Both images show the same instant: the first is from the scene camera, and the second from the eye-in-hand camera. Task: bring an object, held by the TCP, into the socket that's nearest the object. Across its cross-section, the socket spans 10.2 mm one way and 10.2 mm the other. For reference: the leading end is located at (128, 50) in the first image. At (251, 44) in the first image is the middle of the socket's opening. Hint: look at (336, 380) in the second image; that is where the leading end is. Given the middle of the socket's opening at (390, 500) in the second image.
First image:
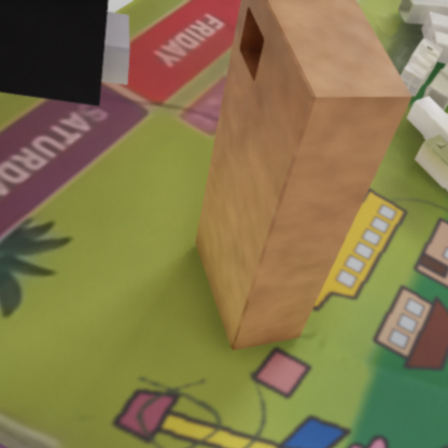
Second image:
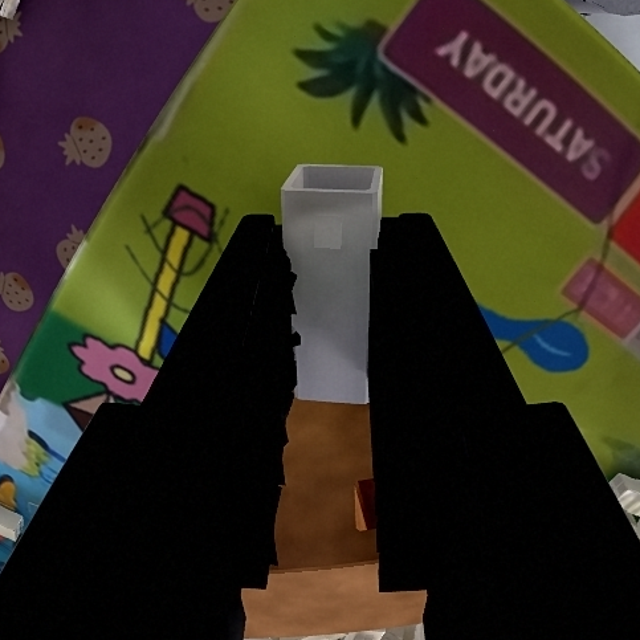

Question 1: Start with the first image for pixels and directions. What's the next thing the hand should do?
Tilt the object's back end 7° down in the image and 8° towards the camera, pivoting on its leading end. Turn it 8° counterclockwise, as seen from its back end. Move the object 2 mm up in the image and 3 mm away from the camera. Then guide it straight in.
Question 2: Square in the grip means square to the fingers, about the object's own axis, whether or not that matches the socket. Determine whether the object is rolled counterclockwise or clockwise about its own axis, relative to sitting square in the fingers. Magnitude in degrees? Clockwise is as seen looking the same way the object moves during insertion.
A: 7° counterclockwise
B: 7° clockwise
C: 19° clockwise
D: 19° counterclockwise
B
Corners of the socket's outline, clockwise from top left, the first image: (248, 5), (264, 39), (254, 82), (239, 49)
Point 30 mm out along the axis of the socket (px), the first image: (89, 39)
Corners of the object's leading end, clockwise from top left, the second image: (307, 357), (374, 362), (369, 404), (294, 398)
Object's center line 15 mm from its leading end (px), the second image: (335, 271)
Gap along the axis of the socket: 24 mm
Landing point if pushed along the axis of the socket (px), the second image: (368, 505)
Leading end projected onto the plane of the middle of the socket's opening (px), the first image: (256, 53)
